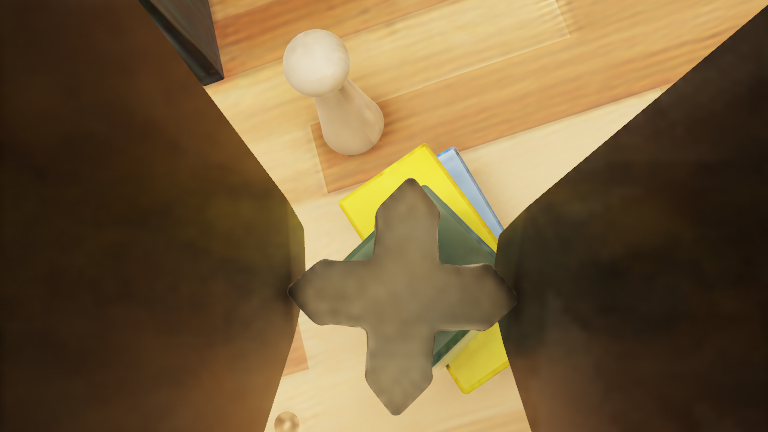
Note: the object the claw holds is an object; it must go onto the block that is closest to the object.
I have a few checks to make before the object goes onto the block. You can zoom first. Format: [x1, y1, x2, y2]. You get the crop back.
[210, 82, 560, 432]
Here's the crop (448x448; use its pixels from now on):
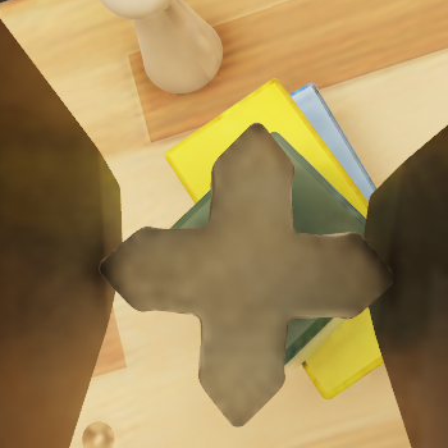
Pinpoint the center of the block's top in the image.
(269, 250)
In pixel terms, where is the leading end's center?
(238, 266)
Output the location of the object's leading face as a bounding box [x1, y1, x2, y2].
[117, 147, 358, 390]
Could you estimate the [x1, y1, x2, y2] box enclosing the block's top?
[144, 126, 402, 384]
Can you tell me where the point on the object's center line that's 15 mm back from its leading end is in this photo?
(242, 269)
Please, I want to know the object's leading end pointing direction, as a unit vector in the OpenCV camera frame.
[-0.02, 0.10, 0.99]
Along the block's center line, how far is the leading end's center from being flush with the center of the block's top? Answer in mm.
Unclear when looking along the axis: probably 10 to 24 mm. A look from the side would help.
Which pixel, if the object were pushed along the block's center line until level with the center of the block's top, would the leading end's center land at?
(250, 275)
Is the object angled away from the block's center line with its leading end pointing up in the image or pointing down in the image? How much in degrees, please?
8° up
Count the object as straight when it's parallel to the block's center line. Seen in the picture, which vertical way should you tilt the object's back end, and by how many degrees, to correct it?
Up, 8°
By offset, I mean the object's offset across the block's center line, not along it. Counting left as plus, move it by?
-3.1 mm
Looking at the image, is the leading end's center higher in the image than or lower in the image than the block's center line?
Lower
